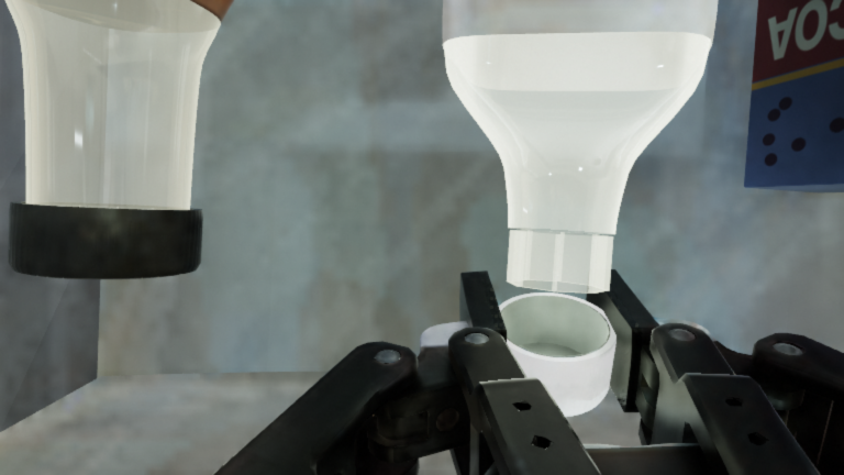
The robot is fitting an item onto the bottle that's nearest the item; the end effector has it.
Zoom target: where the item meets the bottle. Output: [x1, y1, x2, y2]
[460, 240, 660, 440]
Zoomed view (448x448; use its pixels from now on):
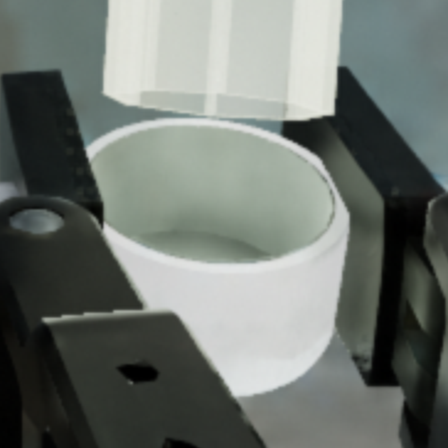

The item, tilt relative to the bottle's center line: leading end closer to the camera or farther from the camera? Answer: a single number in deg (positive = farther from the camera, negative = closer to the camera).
-23
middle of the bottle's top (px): (215, 103)
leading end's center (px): (207, 188)
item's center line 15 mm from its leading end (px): (197, 298)
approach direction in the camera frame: [0.06, -1.00, -0.05]
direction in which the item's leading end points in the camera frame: [-0.01, -0.90, -0.43]
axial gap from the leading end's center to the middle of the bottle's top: 9.1 mm
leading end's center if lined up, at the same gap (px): (209, 184)
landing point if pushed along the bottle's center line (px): (213, 106)
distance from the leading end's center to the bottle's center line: 2.9 mm
